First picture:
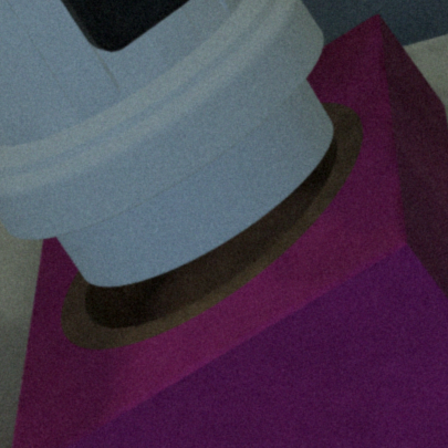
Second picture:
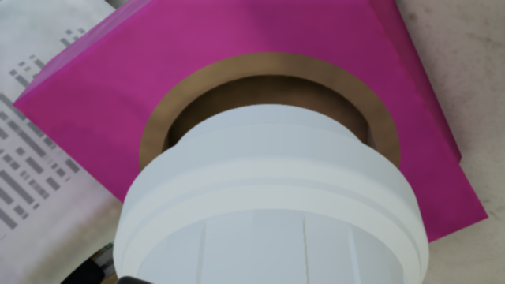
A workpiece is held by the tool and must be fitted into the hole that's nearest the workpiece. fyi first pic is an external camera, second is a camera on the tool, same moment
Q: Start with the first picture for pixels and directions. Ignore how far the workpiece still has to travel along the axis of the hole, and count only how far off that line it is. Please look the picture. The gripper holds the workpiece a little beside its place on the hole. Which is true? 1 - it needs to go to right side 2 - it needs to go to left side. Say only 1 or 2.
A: 2
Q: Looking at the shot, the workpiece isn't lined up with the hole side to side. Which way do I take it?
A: Left
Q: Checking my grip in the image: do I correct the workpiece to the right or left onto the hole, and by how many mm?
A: Left, 2 mm
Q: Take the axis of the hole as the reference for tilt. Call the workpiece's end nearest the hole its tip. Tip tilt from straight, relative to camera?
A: 3° toward the camera.
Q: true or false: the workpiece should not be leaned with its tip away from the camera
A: false
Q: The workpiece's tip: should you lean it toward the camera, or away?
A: away
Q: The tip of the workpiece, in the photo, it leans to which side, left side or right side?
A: left
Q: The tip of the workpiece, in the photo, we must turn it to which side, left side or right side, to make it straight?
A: right
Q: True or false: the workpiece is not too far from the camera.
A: False
